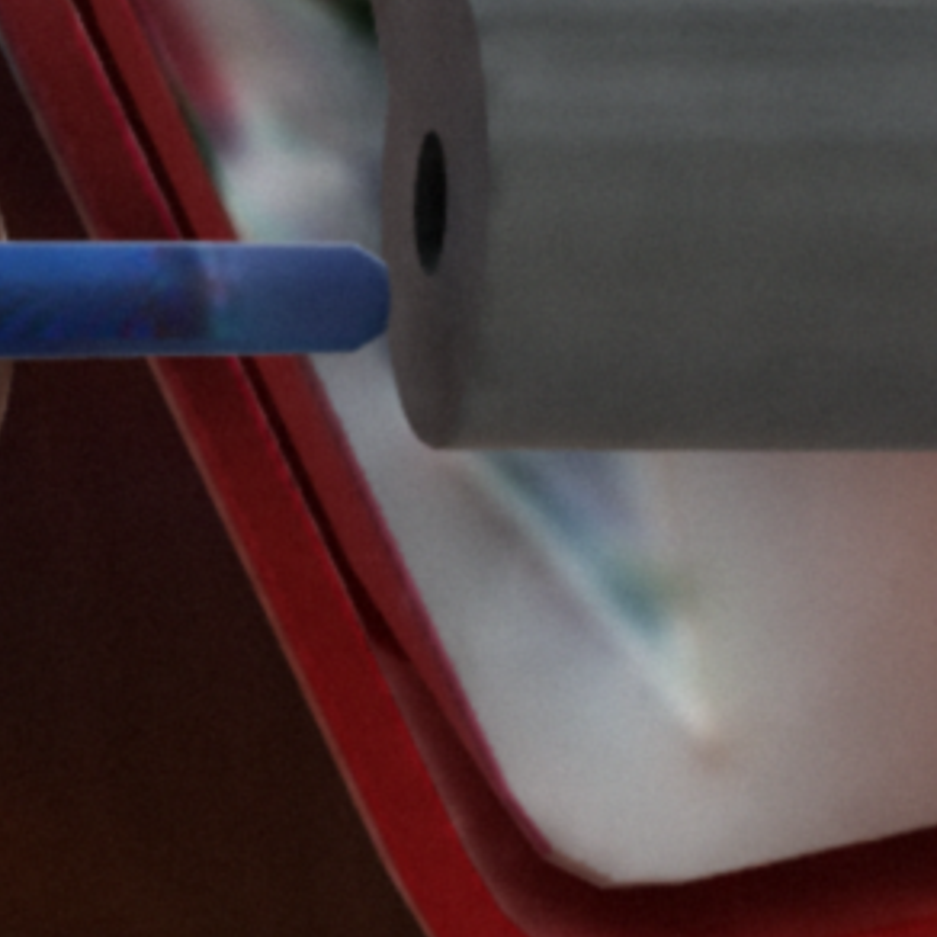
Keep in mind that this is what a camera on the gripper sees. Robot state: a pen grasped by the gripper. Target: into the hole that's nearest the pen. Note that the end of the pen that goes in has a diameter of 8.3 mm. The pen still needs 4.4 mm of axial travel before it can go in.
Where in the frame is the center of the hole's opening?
[430, 203]
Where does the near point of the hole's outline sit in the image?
[446, 201]
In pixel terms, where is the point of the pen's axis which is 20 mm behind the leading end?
[108, 299]
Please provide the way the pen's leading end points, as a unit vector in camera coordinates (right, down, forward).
[1.00, -0.01, 0.04]
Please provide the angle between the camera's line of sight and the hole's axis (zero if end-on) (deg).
77°
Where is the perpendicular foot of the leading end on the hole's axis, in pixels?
[371, 202]
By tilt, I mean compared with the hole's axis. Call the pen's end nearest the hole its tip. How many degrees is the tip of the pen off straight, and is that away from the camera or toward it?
5°, toward the camera
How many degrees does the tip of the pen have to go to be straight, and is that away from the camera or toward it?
5°, away from the camera
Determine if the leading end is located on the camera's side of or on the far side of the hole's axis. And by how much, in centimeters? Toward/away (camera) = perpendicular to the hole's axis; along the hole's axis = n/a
Camera's side, 0.56 cm
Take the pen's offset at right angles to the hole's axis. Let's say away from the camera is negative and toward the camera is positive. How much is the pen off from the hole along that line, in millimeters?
+5.6 mm
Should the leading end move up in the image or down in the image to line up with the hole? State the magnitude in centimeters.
Up, 0.70 cm
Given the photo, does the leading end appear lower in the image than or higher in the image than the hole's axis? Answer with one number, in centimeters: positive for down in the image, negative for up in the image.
0.70
